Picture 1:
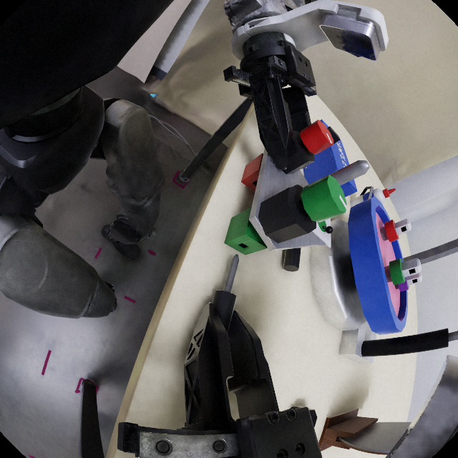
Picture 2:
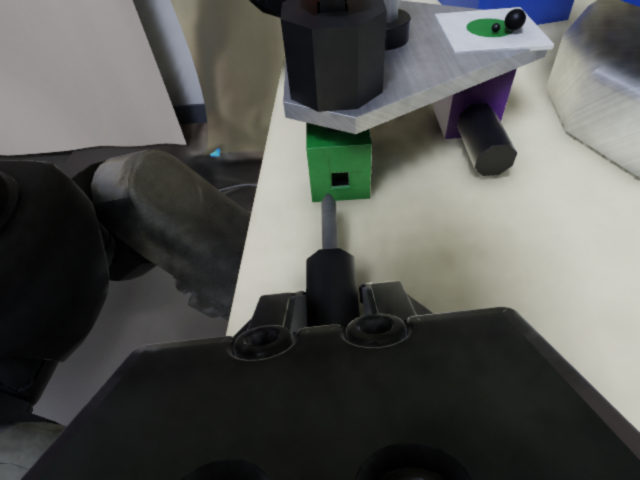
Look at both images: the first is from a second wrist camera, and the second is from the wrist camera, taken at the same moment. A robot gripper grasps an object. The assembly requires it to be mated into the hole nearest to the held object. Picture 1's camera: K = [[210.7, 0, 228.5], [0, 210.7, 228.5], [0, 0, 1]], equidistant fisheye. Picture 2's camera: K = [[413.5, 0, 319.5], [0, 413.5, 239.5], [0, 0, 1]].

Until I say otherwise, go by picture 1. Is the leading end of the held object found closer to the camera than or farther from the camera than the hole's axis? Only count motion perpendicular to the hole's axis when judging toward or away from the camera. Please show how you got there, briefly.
Picture 1: leading end at (237, 254), hole at (243, 246)
Picture 2: leading end at (328, 195), hole at (340, 180)
Let g be the gap along the axis, d the offset away from picture 1's camera, and s the offset to the right in picture 1
s ≈ -2.8 mm
In picture 1 it looks 6.6 mm out along the axis: 0.89 g + 0.45 d = 6.6
In picture 2 it looks -4.5 mm across the axis (right is positive): 0.54 d + 0.84 s = -4.5
Solving: g = 9.4 mm, d = -4.0 mm
So: closer
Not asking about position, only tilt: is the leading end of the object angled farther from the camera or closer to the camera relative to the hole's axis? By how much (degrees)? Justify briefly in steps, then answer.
If it were straight, the object would be seen about 66° from end-on
It's seen about 66° from end-on
Its rear end leans 66 - 66 = 0°
So: 0 degrees
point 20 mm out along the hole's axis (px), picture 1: (236, 270)
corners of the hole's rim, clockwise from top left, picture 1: (237, 245), (242, 243), (248, 247), (243, 249)
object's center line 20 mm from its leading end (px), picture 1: (229, 280)
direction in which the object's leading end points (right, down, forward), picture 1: [0.25, -0.83, 0.49]
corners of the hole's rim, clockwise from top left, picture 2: (331, 174), (348, 172), (349, 186), (332, 187)
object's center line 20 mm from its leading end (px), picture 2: (330, 239)
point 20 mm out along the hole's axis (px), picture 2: (342, 220)
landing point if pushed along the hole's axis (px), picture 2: (327, 177)
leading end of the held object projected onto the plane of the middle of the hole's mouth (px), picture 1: (240, 243)
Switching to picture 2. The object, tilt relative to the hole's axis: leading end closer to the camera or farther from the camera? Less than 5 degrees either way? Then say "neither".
neither
